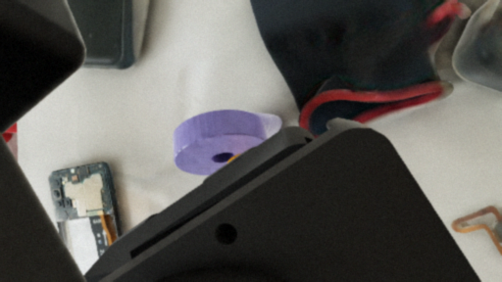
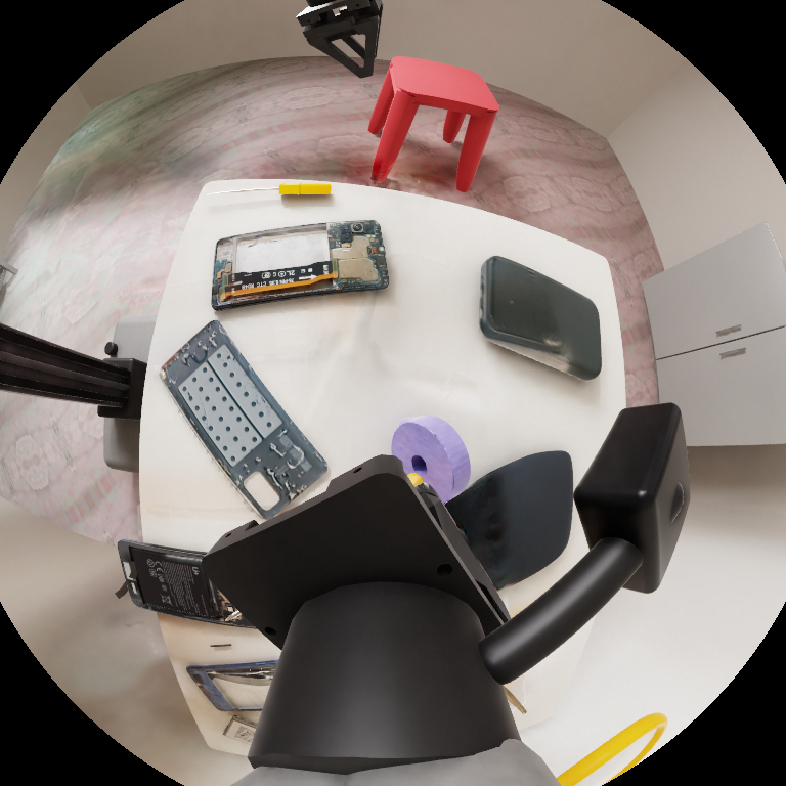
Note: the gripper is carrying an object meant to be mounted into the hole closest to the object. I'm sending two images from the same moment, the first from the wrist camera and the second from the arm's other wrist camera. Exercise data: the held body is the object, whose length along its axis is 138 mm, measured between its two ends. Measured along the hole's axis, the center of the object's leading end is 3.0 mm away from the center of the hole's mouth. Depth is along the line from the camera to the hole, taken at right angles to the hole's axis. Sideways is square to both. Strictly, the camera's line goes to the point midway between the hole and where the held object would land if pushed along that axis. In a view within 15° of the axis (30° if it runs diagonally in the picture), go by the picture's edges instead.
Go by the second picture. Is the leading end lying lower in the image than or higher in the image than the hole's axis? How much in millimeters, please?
lower, 7.5 mm
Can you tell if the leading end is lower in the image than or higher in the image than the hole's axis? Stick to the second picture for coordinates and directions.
lower
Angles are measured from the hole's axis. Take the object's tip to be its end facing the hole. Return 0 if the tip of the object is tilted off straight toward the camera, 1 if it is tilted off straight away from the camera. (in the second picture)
0
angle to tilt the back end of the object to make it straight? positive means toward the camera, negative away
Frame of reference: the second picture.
+10°
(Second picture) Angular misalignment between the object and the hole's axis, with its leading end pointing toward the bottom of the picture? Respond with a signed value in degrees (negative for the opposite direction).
-13
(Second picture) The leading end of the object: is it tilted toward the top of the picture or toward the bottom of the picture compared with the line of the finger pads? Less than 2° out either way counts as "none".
none
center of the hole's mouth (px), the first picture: [223, 157]
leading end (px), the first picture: [235, 158]
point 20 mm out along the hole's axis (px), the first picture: [228, 191]
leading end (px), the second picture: [419, 479]
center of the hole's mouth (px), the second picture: [419, 465]
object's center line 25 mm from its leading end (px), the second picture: [388, 505]
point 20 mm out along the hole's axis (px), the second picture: [393, 477]
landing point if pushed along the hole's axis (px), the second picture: [423, 477]
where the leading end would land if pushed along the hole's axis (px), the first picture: [234, 153]
